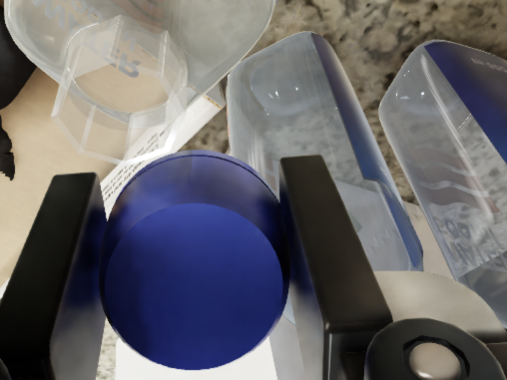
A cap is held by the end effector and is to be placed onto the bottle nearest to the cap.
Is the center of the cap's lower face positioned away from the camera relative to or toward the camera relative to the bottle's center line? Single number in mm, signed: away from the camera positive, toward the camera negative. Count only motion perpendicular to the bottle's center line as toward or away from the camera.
11
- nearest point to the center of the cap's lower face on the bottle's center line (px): (105, 183)
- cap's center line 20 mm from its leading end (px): (193, 284)
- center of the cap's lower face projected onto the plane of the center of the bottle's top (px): (196, 164)
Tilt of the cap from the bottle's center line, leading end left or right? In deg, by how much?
right, 4°
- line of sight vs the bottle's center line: 36°
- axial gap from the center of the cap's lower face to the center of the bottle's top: 19 mm
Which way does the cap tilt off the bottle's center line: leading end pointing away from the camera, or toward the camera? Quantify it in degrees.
away, 27°
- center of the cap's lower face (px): (196, 234)
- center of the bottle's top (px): (118, 115)
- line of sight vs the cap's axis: 20°
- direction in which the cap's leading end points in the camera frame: [0.00, -0.16, 0.99]
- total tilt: 28°
